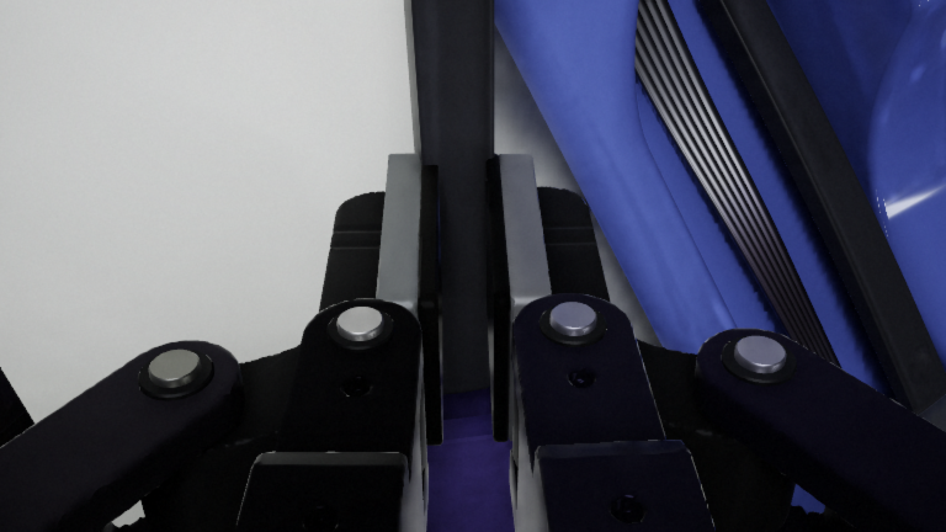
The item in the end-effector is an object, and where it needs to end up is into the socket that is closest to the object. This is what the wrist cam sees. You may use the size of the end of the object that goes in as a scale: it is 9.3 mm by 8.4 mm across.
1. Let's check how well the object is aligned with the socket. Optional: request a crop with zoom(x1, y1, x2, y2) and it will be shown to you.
zoom(300, 130, 650, 480)
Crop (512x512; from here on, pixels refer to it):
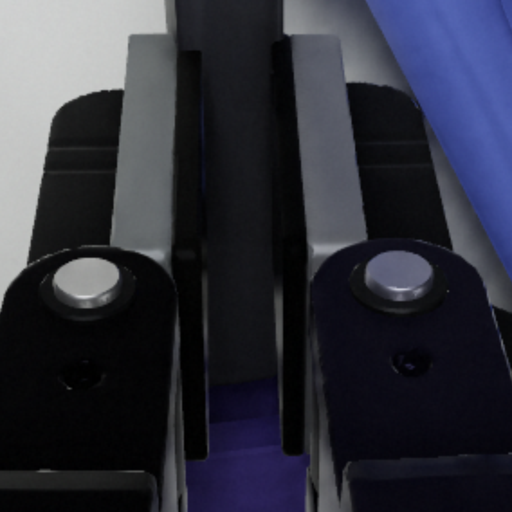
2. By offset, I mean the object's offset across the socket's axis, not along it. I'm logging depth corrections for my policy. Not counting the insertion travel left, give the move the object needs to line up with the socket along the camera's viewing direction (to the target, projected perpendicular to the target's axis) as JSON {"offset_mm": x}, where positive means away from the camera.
{"offset_mm": -1.0}
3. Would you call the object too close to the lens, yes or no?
No
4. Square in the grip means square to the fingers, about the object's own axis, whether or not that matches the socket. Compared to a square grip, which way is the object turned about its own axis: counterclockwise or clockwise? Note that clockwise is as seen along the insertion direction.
Counterclockwise
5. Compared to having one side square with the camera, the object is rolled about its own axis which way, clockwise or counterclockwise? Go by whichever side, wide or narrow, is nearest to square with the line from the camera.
Counterclockwise
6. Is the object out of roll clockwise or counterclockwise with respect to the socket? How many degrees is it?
Counterclockwise, 2°
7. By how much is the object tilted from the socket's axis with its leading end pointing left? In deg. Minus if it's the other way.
-1
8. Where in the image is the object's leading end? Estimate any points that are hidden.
(233, 362)
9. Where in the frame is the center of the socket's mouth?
(234, 390)
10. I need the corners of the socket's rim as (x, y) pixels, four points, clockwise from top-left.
(176, 369), (276, 357), (295, 413), (190, 426)
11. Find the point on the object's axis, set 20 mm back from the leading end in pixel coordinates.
(227, 200)
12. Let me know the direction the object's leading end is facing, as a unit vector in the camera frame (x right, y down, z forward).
[0.02, 0.87, 0.50]
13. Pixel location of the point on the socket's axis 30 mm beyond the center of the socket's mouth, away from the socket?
(229, 142)
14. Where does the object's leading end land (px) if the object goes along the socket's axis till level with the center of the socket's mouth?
(233, 385)
